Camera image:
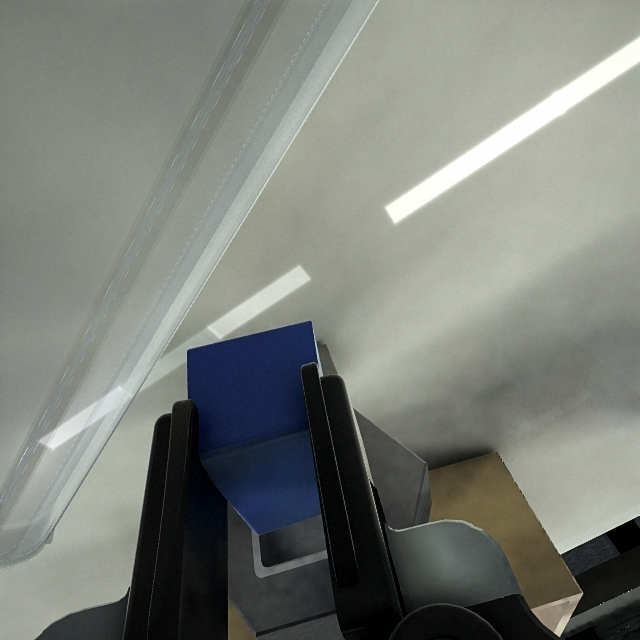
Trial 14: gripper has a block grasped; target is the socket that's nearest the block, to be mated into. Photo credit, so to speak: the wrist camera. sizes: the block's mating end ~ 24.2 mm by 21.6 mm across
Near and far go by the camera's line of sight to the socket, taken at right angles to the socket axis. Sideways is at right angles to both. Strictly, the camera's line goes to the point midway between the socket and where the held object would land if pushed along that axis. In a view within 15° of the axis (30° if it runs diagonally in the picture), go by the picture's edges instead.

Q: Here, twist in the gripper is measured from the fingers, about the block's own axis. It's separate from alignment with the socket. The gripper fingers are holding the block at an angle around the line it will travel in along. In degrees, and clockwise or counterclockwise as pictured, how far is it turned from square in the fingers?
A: 4 degrees, counterclockwise

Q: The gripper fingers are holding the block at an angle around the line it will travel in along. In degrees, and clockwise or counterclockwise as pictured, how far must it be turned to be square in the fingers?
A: 4 degrees, clockwise

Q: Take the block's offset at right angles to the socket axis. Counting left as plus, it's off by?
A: -0.6 mm

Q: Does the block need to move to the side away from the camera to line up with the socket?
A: Yes
